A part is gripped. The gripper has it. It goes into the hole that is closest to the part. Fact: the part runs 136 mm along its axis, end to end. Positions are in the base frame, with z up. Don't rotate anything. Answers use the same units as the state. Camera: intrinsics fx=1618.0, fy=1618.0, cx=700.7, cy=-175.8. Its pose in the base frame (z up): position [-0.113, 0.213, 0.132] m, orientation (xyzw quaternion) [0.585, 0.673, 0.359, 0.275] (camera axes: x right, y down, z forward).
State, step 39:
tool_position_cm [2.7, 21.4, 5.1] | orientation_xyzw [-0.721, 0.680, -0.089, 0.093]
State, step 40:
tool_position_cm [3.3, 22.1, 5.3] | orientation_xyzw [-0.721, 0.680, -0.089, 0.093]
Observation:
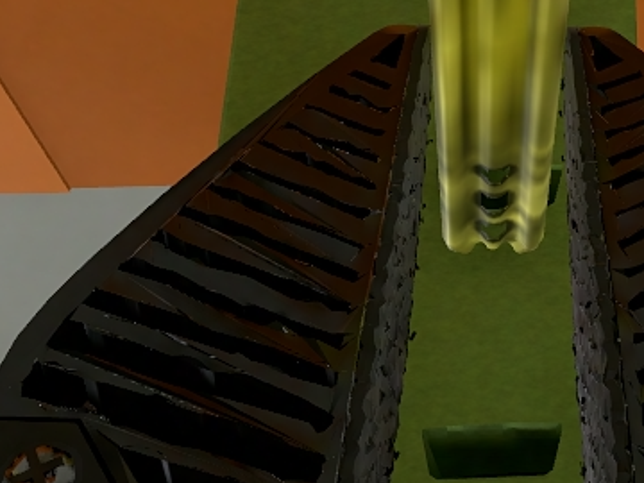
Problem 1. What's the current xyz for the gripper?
[3.3, 22.1, 5.3]
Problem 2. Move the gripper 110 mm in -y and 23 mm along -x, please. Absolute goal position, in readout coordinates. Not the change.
[1.0, 11.1, 5.3]
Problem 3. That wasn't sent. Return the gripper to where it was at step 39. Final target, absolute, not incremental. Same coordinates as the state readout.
[2.7, 21.4, 5.1]
